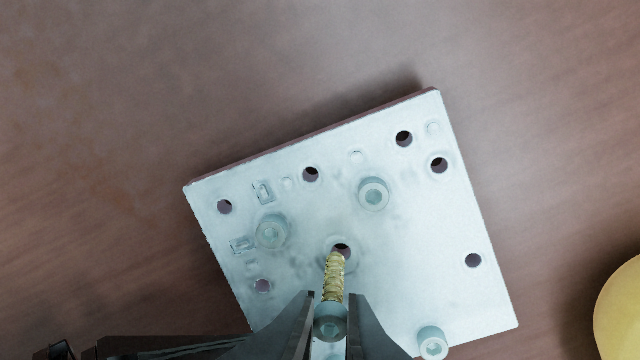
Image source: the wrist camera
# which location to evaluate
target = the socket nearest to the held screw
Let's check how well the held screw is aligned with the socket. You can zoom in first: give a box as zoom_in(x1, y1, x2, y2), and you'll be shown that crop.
zoom_in(300, 210, 400, 310)
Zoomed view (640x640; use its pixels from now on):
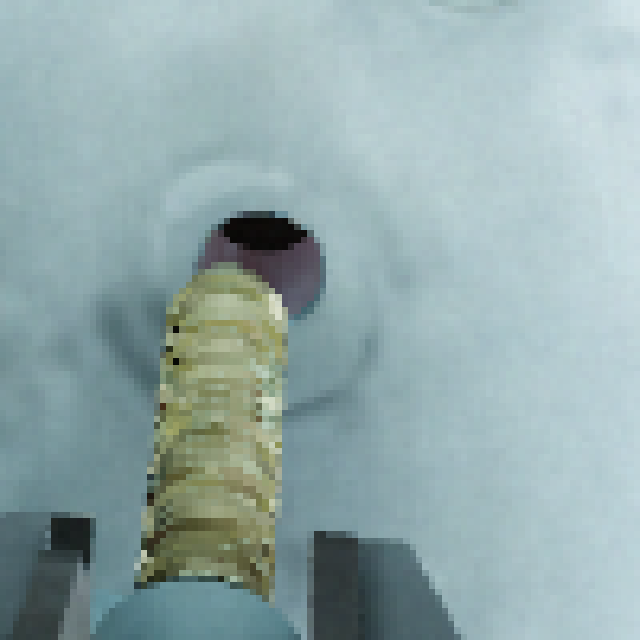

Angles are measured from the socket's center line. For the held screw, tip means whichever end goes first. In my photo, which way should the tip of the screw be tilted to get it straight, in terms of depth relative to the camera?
Away from the camera

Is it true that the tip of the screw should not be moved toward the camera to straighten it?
Yes

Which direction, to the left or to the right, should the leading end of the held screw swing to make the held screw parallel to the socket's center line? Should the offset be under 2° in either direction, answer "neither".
neither

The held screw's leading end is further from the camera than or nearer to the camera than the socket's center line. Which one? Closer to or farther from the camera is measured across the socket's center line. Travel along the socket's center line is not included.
further

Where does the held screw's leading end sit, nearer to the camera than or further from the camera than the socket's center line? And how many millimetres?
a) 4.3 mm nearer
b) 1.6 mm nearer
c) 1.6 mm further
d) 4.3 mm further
c
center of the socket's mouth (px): [260, 270]
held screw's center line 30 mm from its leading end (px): [200, 602]
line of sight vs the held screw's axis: 34°
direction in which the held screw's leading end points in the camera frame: [0.08, -0.42, 0.91]
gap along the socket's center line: 2.4 mm
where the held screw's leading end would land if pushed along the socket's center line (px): [226, 290]
